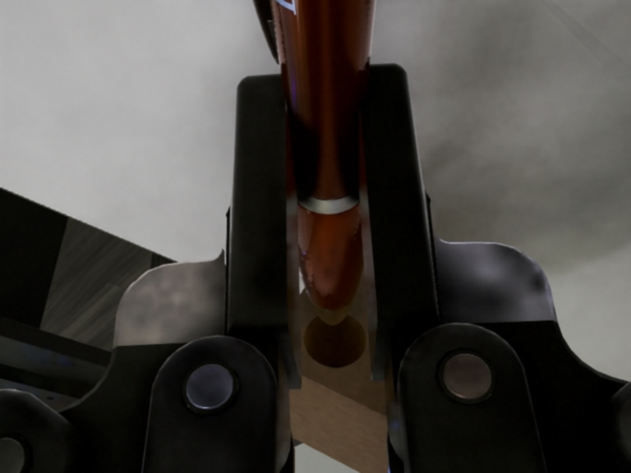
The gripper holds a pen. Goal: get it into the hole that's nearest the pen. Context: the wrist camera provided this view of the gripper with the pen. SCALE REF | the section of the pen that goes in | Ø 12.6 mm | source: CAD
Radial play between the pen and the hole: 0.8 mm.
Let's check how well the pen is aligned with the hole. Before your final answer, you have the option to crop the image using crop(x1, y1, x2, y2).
crop(200, 150, 470, 420)
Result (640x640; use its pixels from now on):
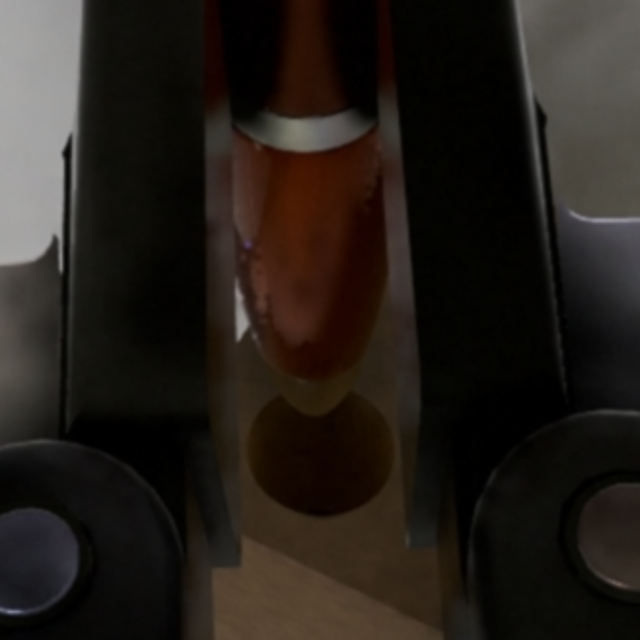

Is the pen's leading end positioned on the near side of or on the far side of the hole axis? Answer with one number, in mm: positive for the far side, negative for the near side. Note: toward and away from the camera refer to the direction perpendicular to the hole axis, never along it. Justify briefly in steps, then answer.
Leading end at (314, 398), hole at (320, 448)
Gap along the axis ≈ 2.7 mm
Pushed straight in, it lands at (314, 412)
Its miss has a component of 35.6 px to the far side
Scale that way ≈ 9.23 px/mm
Offset = 35.6 / 9.23 = 3.9 mm
=> +3.9

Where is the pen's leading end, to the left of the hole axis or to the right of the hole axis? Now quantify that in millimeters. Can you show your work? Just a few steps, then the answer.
Leading end at (314, 398), hole at (320, 448)
Gap along the axis ≈ 2.7 mm
Pushed straight in, it lands at (314, 412)
Its miss has a component of 6.7 px left
Scale that way ≈ 10.41 px/mm
Offset = 6.7 / 10.41 = 0.6 mm
=> 0.6 mm left

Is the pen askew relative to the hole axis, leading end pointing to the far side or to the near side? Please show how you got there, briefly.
If it were straight, the pen would be seen about 30° from end-on
It's seen about 23° from end-on
Its tail end leans 30 - 23 = 7° to the near side, so its leading end points to the far side
=> Far side

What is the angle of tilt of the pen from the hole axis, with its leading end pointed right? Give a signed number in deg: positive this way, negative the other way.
+1
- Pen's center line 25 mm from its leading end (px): (309, 275)
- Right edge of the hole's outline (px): (395, 449)
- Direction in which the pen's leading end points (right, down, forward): [0.04, 0.51, 0.86]
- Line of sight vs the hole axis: 28 degrees
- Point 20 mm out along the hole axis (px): (322, 335)
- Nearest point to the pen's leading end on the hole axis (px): (320, 434)
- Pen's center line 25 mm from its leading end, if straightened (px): (316, 245)
